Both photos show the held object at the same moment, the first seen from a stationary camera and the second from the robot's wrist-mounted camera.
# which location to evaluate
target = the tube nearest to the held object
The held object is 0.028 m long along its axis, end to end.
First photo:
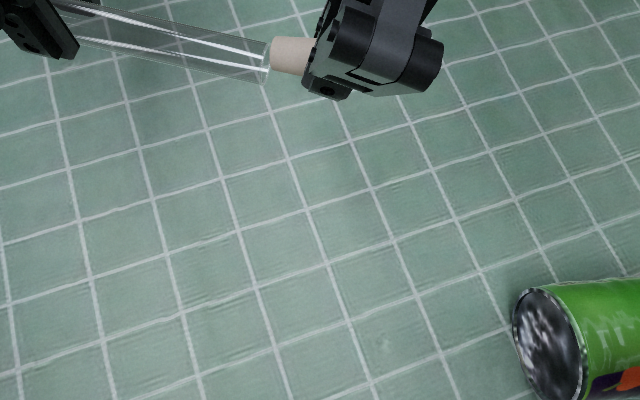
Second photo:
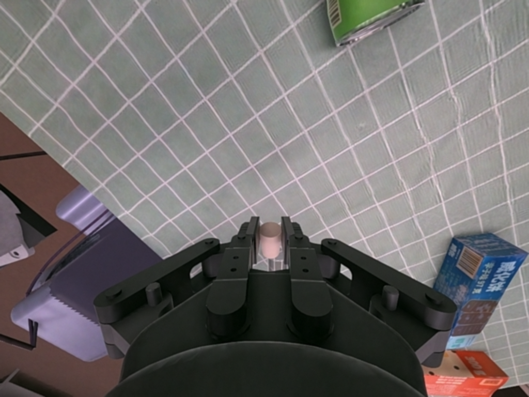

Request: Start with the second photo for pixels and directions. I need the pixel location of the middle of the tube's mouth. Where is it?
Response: (278, 252)

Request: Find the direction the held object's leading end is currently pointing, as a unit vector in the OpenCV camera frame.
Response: [0.03, 0.83, 0.56]

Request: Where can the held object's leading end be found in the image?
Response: (270, 251)

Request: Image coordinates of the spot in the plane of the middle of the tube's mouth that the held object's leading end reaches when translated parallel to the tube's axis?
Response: (270, 253)

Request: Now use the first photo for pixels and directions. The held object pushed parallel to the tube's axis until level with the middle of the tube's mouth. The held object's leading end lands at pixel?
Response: (270, 52)

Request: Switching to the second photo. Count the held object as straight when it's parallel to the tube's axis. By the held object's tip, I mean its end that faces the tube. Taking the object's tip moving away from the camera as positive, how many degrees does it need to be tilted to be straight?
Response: -8°

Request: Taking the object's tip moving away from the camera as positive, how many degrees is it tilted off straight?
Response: 8°

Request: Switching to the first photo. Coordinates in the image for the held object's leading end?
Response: (274, 53)

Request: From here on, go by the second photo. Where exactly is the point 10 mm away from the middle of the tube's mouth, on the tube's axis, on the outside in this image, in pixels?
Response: (278, 244)

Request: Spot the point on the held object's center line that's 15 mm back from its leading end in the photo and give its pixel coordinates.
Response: (270, 240)

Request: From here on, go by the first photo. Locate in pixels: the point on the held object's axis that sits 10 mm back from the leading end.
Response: (294, 56)

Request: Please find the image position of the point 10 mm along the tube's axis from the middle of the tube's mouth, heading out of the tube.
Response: (288, 69)

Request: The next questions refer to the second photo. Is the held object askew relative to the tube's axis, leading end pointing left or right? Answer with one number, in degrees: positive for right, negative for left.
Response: 0

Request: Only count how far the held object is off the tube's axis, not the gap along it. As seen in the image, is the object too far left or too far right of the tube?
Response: Too far left

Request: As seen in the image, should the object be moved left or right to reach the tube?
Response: Right

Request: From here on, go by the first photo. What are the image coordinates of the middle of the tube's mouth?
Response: (267, 64)

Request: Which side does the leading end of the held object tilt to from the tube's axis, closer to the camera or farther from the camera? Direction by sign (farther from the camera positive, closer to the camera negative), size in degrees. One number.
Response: +7

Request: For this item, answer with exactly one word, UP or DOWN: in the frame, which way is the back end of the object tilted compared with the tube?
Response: UP

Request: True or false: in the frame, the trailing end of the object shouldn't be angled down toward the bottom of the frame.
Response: False
